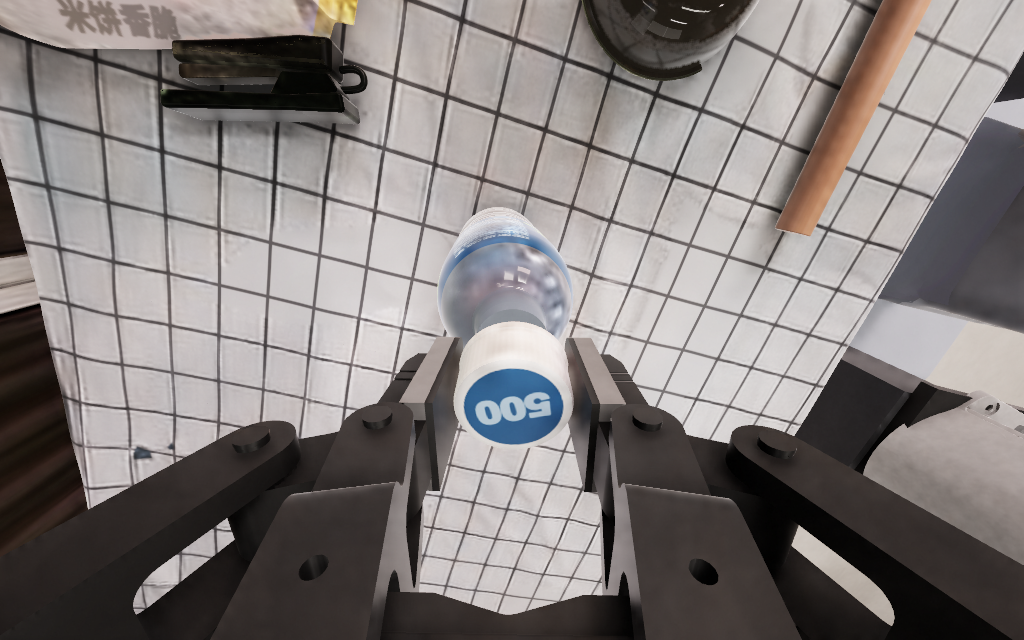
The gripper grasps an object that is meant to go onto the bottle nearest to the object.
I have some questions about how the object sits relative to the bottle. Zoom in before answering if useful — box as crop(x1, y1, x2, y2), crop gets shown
crop(430, 270, 610, 450)
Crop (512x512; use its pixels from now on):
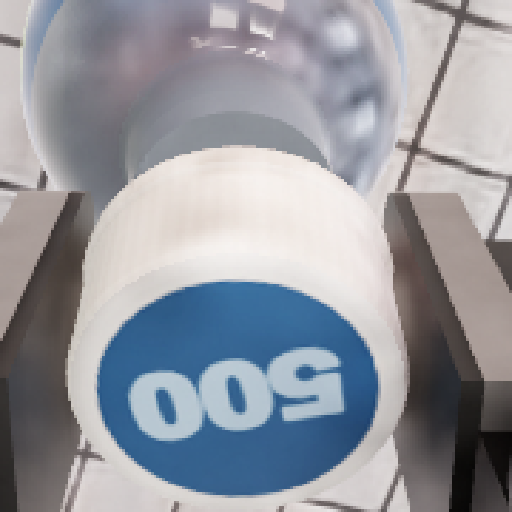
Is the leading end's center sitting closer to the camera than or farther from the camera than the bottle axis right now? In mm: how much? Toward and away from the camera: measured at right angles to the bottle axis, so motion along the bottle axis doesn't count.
closer, 0.4 mm
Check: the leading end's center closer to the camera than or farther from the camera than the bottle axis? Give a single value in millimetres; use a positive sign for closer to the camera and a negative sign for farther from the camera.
0.4
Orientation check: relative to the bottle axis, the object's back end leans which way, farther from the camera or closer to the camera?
farther
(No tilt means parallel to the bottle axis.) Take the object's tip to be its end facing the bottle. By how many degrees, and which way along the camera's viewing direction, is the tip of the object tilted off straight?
6.8° toward the camera
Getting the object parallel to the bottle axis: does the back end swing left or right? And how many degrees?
right, 4.7°
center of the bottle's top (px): [233, 211]
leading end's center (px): [238, 279]
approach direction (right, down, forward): [-0.06, -0.36, 0.93]
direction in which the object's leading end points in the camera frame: [0.01, -0.47, 0.88]
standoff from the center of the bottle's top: 17.1 mm
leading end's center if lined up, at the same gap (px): [243, 282]
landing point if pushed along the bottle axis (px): [228, 209]
